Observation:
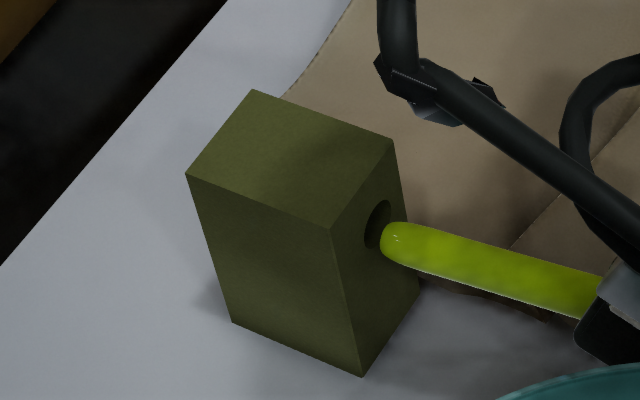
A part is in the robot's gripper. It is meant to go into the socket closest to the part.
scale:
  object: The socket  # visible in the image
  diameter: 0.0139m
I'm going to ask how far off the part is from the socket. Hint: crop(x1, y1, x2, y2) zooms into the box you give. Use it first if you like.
crop(350, 140, 540, 330)
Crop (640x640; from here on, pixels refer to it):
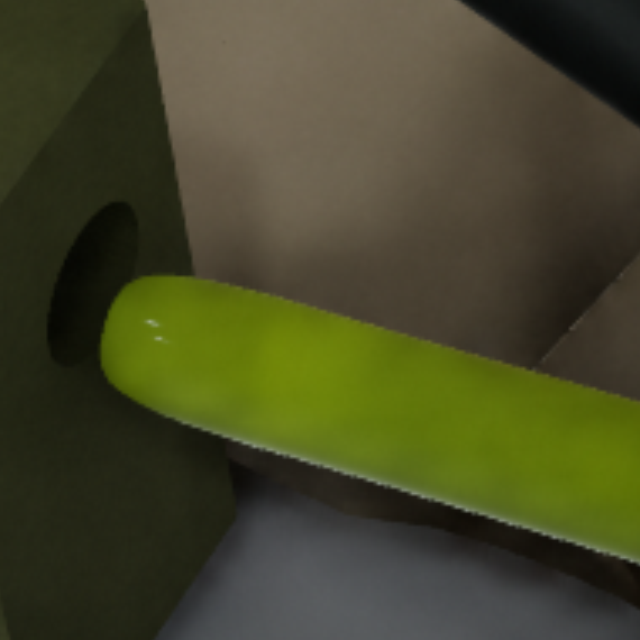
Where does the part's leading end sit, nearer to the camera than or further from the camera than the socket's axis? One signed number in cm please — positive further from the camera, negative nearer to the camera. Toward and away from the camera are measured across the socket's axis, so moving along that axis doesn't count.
0.41
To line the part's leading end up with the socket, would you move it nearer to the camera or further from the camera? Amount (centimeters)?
0.41 cm nearer
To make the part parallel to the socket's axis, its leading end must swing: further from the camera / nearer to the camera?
Further
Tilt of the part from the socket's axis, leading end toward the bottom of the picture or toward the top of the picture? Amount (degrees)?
5 degrees down
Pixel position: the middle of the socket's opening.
[93, 284]
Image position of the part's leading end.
[118, 327]
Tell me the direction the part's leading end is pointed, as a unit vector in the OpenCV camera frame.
[-0.88, -0.25, 0.40]
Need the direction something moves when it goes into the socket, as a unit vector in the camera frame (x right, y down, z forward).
[-0.84, -0.32, 0.43]
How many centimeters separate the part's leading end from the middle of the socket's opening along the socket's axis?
0.16 cm
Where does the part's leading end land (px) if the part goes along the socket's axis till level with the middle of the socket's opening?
[101, 321]
